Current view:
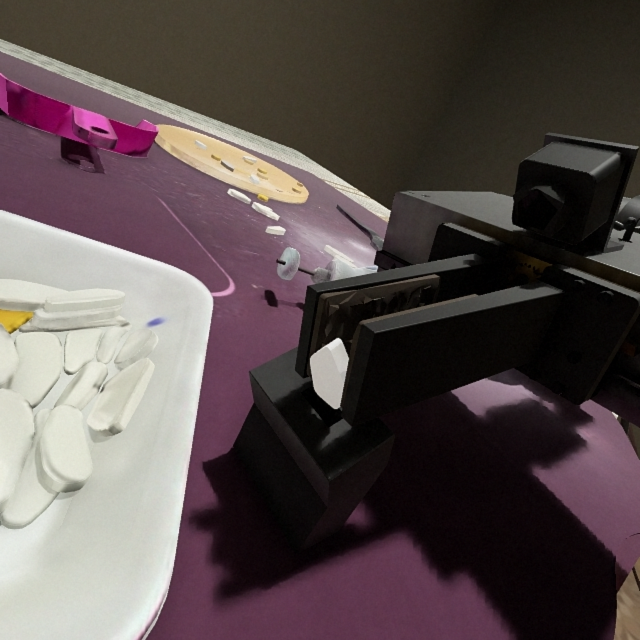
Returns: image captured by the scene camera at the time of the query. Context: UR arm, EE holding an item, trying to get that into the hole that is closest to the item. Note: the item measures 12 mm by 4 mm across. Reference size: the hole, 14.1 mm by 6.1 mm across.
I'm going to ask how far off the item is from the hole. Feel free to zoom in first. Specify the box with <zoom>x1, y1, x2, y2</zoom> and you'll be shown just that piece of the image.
<zoom>240, 300, 410, 470</zoom>
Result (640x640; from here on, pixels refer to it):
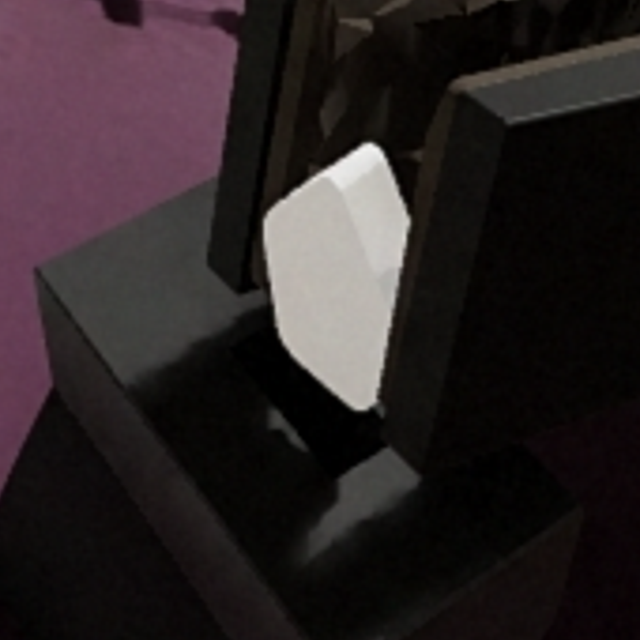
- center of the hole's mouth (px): [312, 392]
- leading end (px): [342, 367]
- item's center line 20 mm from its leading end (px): [349, 174]
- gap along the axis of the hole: 7 mm
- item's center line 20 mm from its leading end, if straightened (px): [352, 181]
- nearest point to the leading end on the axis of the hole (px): [313, 338]
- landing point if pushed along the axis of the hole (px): [339, 421]

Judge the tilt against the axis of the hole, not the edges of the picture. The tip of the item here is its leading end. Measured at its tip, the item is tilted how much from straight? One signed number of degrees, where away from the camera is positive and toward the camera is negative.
-2°

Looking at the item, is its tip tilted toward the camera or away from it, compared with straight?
toward

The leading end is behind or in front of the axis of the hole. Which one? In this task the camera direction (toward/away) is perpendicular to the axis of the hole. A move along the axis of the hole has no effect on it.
in front

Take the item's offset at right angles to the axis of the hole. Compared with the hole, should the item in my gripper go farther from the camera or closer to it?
It should go farther from the camera.

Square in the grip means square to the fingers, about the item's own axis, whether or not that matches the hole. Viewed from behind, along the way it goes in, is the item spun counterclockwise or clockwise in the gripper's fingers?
counterclockwise

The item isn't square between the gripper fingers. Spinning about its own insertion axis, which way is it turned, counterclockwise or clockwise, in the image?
counterclockwise

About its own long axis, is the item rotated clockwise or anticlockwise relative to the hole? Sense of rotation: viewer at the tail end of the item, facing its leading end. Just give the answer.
anticlockwise

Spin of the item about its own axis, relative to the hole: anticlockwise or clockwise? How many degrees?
anticlockwise, 10°

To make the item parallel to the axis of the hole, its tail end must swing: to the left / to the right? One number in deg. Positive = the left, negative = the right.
-1
